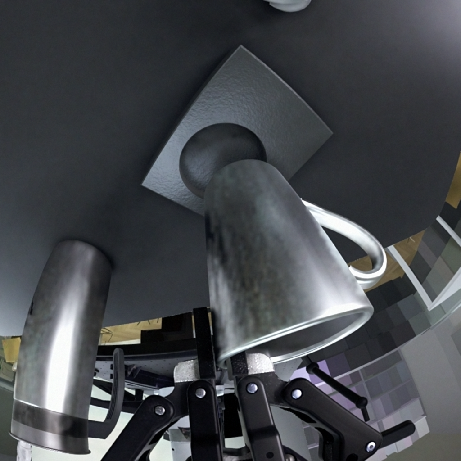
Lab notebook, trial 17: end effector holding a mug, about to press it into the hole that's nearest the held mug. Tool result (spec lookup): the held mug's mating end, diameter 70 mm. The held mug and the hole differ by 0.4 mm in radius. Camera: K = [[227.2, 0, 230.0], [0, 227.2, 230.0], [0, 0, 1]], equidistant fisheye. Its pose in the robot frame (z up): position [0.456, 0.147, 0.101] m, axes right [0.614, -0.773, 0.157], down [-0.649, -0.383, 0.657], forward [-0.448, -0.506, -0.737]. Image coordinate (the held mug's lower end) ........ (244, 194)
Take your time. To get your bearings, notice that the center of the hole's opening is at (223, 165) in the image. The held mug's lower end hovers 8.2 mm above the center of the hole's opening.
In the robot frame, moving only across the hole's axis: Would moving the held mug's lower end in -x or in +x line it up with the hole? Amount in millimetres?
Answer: +x, 9 mm
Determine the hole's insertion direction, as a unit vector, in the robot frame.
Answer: [0.00, 0.00, -1.00]
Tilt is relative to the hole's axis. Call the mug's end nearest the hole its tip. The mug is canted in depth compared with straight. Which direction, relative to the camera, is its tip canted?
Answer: Toward the camera
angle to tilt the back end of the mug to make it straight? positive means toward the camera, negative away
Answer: +5°
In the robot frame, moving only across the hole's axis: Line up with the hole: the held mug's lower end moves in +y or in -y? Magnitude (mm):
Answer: +y, 27 mm
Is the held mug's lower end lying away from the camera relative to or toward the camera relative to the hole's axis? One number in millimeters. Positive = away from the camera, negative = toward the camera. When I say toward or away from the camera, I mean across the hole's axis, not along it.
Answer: 27
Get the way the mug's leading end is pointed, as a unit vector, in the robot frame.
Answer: [0.05, 0.08, -1.00]
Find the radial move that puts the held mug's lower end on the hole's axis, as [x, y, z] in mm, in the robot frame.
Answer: [8.6, 27.3, 0.0]
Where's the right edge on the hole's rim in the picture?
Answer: (265, 151)
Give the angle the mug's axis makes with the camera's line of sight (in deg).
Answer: 40°
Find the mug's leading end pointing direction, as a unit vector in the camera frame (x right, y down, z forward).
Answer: [-0.18, -0.72, 0.67]
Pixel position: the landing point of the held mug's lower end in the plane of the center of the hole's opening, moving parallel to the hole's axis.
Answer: (242, 189)
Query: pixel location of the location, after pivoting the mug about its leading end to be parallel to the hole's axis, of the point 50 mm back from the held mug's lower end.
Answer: (260, 234)
